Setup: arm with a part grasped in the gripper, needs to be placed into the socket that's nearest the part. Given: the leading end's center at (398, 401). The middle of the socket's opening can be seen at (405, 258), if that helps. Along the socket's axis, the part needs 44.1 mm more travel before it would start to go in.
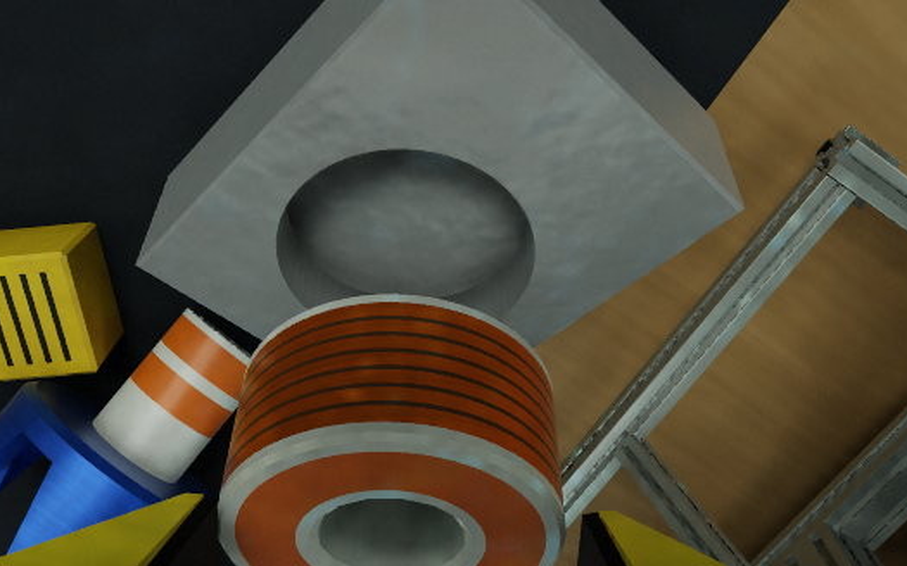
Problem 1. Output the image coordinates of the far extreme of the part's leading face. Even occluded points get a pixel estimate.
(392, 488)
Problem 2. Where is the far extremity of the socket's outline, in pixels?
(399, 346)
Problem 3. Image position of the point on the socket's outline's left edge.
(276, 249)
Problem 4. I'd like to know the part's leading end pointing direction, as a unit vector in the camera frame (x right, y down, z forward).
[0.02, -0.73, 0.69]
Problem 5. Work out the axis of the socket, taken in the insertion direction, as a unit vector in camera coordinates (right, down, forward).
[0.03, -0.72, 0.69]
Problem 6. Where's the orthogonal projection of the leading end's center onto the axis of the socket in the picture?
(393, 448)
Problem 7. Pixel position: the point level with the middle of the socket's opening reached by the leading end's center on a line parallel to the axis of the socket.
(410, 210)
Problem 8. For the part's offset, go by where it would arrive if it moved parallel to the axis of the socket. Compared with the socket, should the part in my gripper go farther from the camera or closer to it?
It should go farther from the camera.
